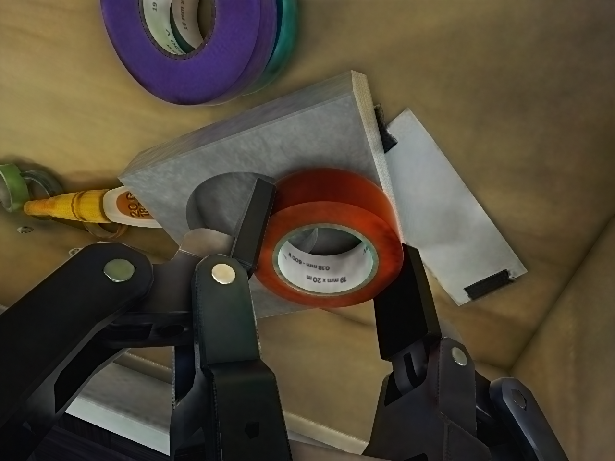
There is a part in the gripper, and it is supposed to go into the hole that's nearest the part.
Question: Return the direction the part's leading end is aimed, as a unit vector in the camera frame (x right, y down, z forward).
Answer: [0.05, -0.67, 0.74]
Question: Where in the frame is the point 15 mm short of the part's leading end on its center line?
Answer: (323, 255)
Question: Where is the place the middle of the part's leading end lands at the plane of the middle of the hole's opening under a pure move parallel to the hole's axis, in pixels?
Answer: (324, 217)
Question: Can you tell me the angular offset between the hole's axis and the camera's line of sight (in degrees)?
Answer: 44°
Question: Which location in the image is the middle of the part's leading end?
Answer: (324, 226)
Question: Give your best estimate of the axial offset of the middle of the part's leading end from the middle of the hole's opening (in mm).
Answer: 5.1 mm
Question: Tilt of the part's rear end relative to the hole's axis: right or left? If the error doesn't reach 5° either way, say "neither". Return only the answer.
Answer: neither
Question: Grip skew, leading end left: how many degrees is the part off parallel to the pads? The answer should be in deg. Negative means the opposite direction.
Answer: 0
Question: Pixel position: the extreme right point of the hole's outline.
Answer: (317, 238)
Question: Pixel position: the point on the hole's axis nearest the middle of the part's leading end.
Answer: (250, 236)
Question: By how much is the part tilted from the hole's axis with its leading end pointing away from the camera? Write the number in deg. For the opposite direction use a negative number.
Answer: 0
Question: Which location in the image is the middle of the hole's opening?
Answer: (252, 227)
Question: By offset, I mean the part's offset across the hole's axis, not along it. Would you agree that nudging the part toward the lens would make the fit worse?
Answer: Yes
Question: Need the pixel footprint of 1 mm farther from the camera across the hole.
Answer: 1.8
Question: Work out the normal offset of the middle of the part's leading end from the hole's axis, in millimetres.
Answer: 30.1 mm
